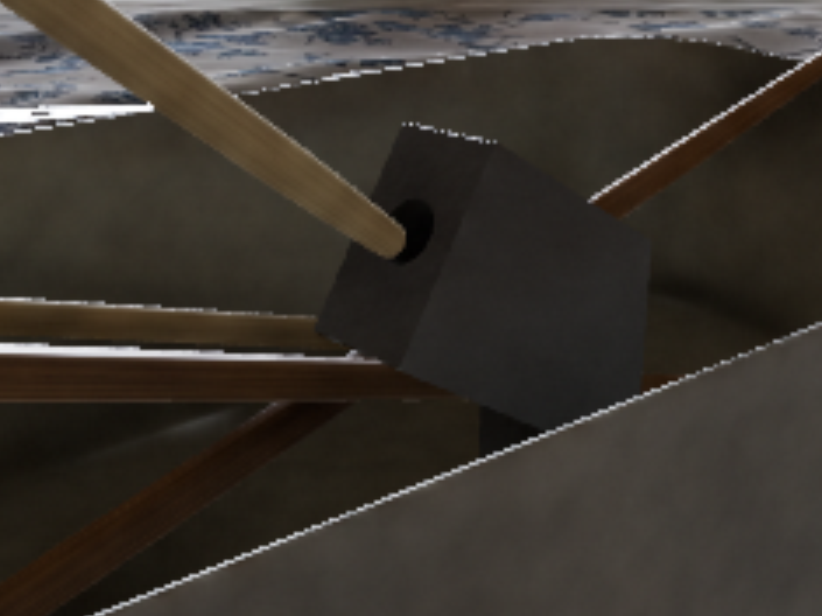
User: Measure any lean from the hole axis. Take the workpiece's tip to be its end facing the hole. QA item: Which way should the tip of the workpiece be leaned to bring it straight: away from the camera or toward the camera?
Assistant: The tip should be leaned 2.9° toward the camera.

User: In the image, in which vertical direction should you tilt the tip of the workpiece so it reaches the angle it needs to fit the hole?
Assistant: Up

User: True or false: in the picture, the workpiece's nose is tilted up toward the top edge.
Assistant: False

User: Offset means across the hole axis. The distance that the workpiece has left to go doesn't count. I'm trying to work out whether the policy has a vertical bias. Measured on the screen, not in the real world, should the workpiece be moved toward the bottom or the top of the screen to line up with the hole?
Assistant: Top

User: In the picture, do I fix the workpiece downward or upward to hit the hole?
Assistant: Fix it upward in the picture.

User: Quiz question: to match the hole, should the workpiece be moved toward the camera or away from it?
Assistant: Away from it
